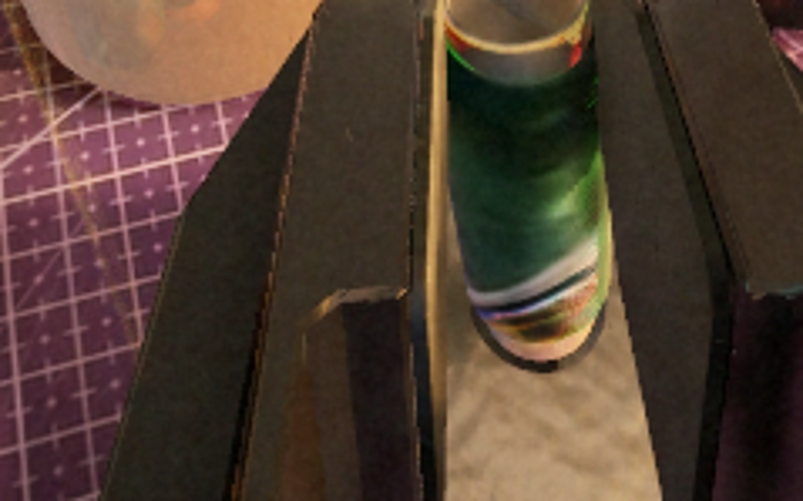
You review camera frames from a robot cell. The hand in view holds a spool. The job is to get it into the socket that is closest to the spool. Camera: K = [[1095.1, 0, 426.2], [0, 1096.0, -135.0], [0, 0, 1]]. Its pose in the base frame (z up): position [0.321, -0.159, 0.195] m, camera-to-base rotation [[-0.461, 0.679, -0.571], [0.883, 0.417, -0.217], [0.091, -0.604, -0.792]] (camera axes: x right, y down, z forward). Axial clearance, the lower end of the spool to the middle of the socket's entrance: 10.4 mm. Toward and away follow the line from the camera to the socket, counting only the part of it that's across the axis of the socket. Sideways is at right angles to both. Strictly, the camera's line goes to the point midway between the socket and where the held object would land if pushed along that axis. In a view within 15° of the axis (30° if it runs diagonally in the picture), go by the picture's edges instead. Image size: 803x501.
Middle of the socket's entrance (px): (537,297)
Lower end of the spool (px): (539,306)
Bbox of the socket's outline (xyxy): [468, 228, 606, 373]
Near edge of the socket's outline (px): (500,358)
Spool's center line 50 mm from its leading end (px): (517,35)
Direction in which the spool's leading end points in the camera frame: [0.11, 0.75, 0.65]
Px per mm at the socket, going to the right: 8.0
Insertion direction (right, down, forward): [-0.09, 0.60, 0.79]
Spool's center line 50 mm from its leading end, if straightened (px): (642,136)
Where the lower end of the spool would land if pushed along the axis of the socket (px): (525,329)
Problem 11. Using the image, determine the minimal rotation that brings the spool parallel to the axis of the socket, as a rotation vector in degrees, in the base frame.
[-16, 5, 0]
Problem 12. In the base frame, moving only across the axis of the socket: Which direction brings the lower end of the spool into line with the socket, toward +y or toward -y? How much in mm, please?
0 mm
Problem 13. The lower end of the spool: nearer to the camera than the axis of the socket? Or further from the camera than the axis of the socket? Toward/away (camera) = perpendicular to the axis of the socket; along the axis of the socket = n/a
Nearer
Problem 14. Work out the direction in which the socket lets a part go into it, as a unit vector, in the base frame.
[0.00, 0.00, -1.00]
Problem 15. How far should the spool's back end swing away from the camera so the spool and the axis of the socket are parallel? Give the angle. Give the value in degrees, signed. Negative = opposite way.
-4
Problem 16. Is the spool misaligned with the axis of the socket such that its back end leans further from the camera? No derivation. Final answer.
Yes
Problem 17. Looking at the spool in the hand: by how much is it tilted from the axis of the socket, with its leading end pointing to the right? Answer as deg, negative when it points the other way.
16
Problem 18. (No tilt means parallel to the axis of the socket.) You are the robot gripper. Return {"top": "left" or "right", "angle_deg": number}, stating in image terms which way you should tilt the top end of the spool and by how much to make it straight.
{"top": "right", "angle_deg": 16}
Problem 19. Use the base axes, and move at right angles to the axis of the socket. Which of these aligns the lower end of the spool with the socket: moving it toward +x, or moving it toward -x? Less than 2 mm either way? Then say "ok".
-x
